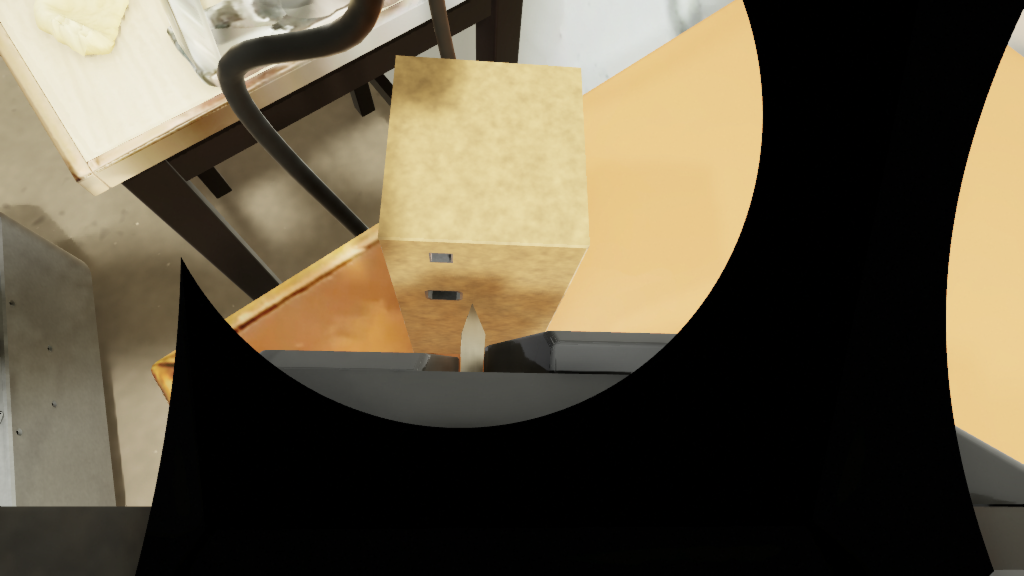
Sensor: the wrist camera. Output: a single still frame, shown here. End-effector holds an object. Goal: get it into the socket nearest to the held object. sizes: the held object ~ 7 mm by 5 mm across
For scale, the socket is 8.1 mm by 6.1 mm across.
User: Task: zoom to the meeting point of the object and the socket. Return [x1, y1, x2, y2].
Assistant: [420, 280, 570, 430]
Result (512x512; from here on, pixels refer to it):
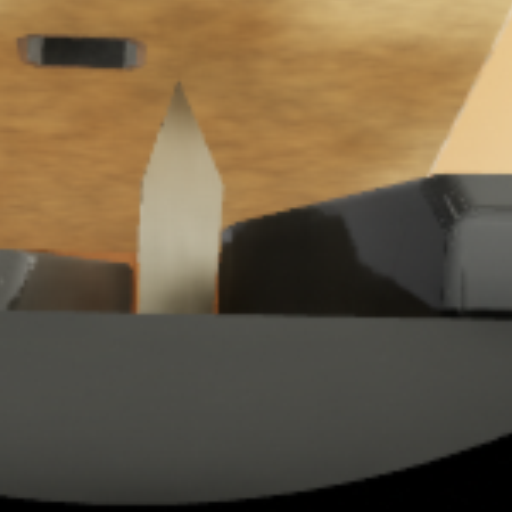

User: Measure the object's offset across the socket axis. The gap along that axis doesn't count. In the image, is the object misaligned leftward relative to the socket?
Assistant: No

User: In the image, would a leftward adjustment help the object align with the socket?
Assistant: Yes

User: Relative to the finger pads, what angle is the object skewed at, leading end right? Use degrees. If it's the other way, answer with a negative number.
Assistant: 0

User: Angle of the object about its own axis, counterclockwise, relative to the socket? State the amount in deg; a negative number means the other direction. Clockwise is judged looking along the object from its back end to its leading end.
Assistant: -8

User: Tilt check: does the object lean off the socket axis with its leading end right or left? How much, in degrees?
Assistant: 0°
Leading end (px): (179, 80)
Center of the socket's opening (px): (81, 52)
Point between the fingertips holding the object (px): (173, 342)
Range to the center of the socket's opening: 14.4 cm
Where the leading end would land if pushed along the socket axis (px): (179, 55)
